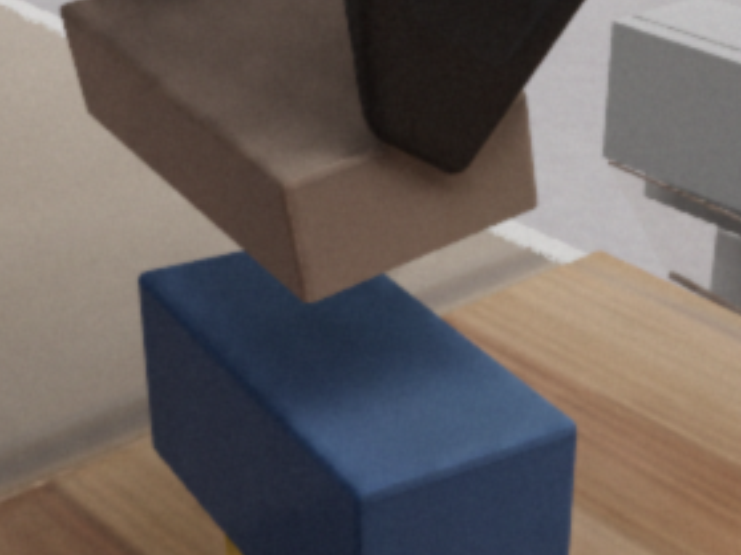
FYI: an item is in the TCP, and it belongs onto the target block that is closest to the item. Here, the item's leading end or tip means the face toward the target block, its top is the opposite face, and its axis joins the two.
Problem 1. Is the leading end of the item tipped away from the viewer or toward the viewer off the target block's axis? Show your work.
If it were straight, the item would be seen about 68° from end-on
It's seen about 64° from end-on
Its top leans 68 - 64 = 4° toward the viewer, so its leading end points away from the viewer
=> away
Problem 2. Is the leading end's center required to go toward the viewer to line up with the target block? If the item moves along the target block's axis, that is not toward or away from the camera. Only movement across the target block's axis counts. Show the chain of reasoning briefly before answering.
Leading end at (295, 154), target block at (342, 339)
Gap along the axis ≈ 21.0 mm
Pushed straight on, it lands at (300, 316)
Its miss has a component of 24.0 px away from the viewer
Scale that way ≈ 3.92 px/mm
Offset = 24.0 / 3.92 = 6.1 mm
=> yes
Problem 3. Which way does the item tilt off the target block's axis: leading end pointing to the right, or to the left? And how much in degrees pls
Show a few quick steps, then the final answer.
Leading end at (295, 154)
10 mm back along its center line: (278, 74)
If it were straight, that would be at (292, 70)
The difference has a component of 13.7 px to the left
At about 9.15 px/mm, that's 13.7 / 9.15 = 1.5 mm
Its top leans asin(1.5 / 10) = 9° that way, so its leading end points to the right
=> right, 9°
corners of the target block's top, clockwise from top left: (131, 271), (331, 226), (584, 418), (357, 494)
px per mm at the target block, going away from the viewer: 4.0
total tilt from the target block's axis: 10°
